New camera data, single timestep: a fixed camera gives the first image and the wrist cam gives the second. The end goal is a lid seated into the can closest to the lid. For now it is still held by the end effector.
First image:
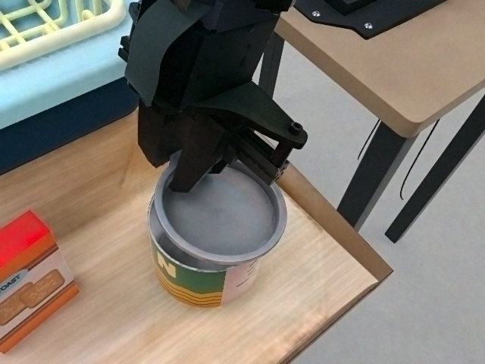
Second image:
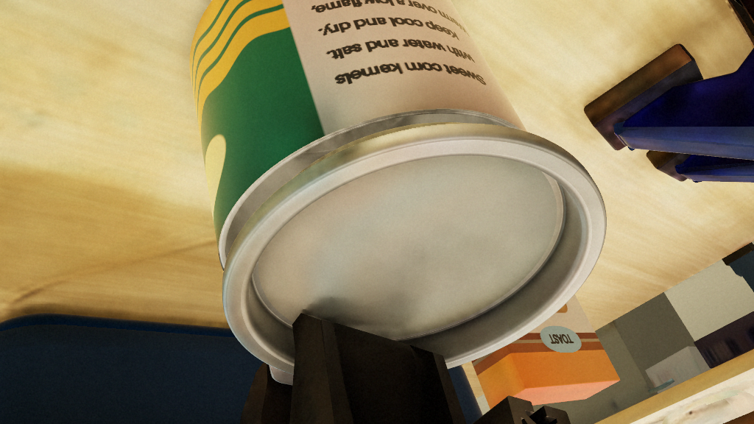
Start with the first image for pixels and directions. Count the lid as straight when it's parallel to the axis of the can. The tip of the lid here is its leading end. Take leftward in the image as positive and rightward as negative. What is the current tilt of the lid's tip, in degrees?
9°

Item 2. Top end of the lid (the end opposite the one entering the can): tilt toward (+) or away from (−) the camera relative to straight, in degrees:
-4°

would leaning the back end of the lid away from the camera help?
no

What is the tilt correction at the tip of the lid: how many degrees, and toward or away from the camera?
4° away from the camera

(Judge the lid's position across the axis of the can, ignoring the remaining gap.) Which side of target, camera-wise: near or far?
Near.

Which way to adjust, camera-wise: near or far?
Far.

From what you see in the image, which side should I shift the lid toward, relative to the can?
The left

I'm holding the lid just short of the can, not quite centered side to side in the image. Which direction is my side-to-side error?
Rightward.
